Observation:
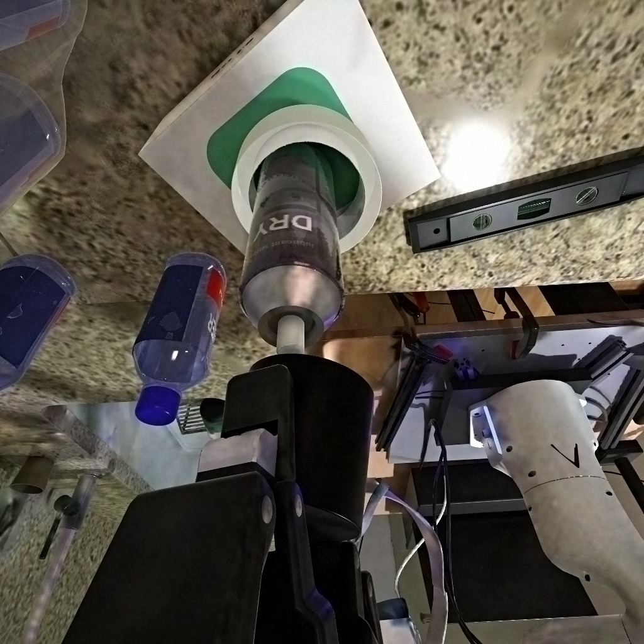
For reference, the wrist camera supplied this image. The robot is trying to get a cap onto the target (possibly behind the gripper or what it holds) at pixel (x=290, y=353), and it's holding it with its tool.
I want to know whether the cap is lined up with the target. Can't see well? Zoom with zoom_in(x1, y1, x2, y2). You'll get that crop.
zoom_in(210, 290, 400, 480)
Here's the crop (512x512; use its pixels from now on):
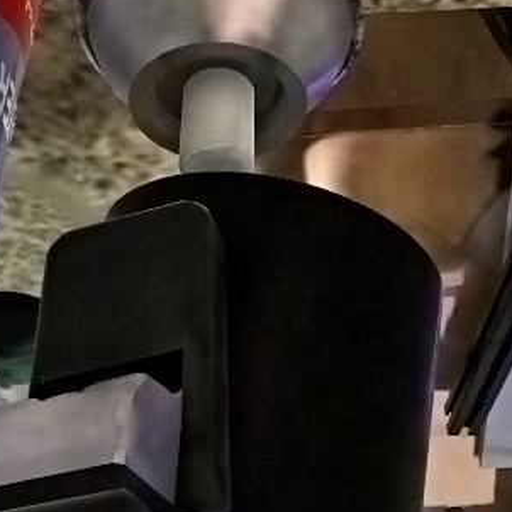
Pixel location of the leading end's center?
(269, 273)
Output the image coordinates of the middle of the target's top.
(216, 171)
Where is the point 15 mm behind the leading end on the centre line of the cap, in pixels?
(248, 367)
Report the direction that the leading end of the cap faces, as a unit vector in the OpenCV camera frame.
[0.18, -0.75, 0.64]
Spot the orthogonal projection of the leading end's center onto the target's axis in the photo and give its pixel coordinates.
(212, 266)
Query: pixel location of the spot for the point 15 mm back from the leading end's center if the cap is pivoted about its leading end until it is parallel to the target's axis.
(270, 367)
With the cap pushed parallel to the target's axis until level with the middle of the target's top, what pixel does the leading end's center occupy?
(269, 179)
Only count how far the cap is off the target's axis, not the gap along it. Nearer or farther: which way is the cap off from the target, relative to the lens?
Farther
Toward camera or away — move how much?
1.9 mm toward the camera.
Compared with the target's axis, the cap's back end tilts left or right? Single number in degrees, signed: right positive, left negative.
-12
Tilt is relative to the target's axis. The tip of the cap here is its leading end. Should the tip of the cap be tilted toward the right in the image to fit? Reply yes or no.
no
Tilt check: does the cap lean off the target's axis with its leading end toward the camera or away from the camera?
Toward
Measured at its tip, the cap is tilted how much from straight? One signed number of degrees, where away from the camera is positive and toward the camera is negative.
-3°
